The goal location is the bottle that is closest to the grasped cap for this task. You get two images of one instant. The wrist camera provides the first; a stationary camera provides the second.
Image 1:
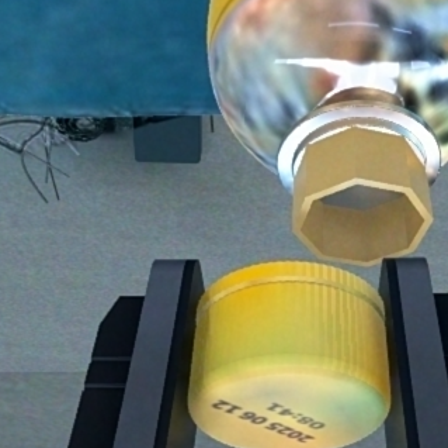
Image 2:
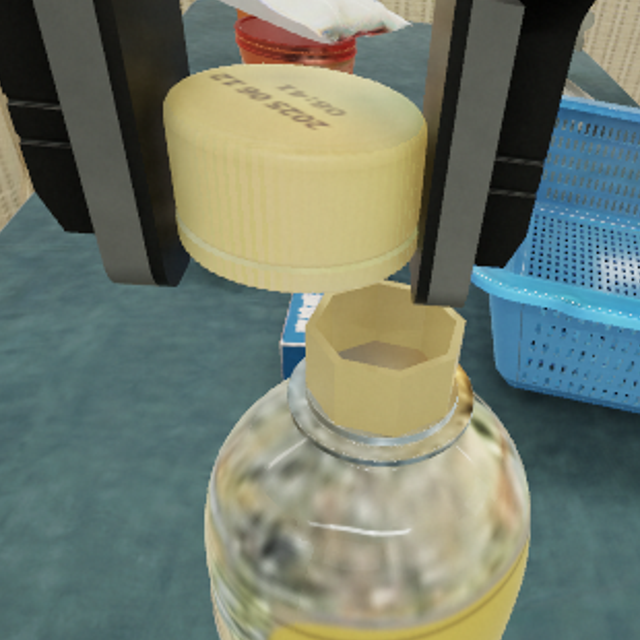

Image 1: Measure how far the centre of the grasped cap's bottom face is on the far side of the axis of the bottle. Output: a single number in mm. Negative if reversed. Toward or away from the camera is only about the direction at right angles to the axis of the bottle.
+1.9

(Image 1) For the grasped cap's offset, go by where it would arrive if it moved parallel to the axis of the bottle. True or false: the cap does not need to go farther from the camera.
True
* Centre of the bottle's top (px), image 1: (362, 225)
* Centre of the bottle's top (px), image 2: (388, 323)

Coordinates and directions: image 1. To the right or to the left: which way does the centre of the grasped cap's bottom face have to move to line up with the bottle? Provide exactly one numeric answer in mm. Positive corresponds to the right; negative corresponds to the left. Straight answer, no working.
+12.4

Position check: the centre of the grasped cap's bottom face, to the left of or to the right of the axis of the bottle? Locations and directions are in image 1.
Left
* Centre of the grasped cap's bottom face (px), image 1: (291, 315)
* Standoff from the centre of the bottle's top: 17.0 mm
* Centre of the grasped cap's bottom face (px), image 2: (303, 229)
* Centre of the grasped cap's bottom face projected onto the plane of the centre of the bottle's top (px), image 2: (307, 328)
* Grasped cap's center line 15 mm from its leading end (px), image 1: (290, 405)
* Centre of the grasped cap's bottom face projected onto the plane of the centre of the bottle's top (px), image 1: (294, 233)
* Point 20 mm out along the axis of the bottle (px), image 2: (396, 207)
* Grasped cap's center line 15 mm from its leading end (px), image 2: (301, 116)

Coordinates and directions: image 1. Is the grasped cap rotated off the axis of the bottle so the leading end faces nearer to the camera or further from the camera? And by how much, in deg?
0°

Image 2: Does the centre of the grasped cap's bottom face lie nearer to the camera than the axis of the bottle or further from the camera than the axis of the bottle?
Nearer

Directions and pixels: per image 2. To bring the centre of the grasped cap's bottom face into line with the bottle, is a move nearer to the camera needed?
No

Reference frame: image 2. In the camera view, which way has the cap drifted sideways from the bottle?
To the left

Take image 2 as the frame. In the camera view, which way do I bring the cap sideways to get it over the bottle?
To the right
